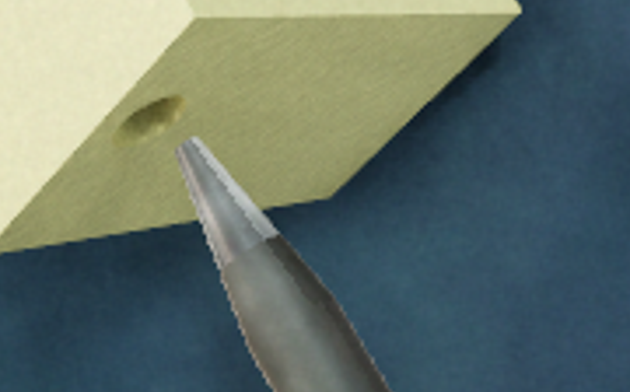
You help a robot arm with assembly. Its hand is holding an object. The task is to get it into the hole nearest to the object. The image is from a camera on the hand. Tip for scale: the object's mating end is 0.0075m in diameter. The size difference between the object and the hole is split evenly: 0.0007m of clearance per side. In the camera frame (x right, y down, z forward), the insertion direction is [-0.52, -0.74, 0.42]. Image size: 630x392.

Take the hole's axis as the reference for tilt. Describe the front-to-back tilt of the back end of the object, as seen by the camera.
Leaning away from the camera
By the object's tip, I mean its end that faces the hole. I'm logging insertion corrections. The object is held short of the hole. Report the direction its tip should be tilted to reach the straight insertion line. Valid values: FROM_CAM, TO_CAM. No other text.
FROM_CAM
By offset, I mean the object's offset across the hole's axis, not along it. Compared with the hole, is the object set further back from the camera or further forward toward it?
Further forward
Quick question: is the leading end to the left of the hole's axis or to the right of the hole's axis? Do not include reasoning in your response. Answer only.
Right
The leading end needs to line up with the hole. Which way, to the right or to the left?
Left
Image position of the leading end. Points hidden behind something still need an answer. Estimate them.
[185, 144]
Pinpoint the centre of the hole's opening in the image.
[149, 122]
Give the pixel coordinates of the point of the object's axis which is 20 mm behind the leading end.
[287, 316]
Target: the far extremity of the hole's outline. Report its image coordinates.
[158, 135]
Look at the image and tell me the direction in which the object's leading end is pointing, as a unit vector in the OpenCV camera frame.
[-0.52, -0.79, 0.31]
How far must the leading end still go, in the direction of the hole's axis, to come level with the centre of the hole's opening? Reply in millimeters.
5.6 mm
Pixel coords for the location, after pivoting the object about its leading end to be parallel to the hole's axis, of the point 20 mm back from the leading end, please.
[286, 311]
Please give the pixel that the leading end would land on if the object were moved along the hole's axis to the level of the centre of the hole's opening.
[159, 101]
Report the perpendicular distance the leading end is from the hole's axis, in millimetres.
4.0 mm
